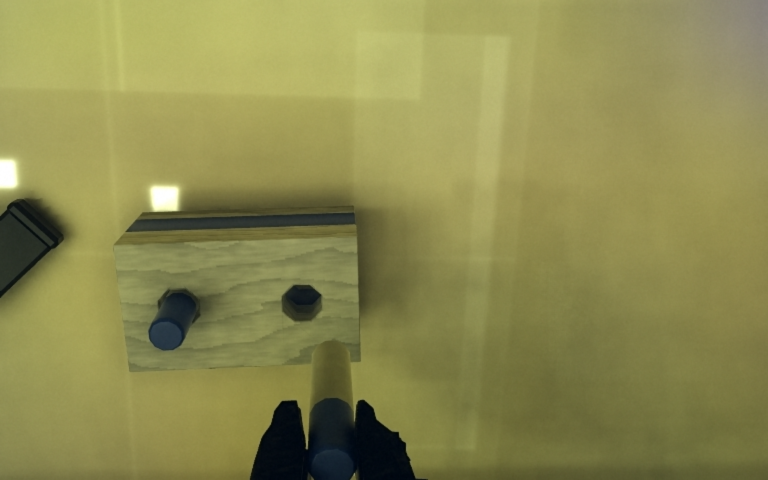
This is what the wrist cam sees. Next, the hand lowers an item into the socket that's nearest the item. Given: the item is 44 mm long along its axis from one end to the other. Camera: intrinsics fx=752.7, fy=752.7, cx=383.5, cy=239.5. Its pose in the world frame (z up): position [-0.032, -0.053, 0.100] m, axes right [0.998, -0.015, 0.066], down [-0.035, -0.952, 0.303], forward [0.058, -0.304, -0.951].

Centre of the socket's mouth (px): (302, 303)
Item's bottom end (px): (331, 357)
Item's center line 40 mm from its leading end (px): (332, 455)
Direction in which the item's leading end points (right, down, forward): [-0.07, -0.29, 0.95]
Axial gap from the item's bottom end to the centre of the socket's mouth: 27.8 mm
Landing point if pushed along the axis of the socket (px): (331, 310)
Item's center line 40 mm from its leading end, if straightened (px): (330, 457)
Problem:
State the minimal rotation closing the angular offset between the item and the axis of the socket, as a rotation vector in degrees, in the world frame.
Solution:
[1, 0, 0]
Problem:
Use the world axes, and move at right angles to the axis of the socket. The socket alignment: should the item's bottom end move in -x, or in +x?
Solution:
-x
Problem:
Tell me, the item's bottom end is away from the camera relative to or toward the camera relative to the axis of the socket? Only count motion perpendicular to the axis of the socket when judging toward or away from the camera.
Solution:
Away
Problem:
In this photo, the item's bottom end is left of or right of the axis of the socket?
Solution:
Right
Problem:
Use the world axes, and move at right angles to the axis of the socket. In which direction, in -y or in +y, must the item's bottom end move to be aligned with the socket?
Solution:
+y
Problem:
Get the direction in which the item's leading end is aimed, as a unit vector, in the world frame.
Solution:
[-0.01, -0.01, -1.00]
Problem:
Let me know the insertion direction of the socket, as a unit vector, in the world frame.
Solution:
[0.00, 0.00, -1.00]
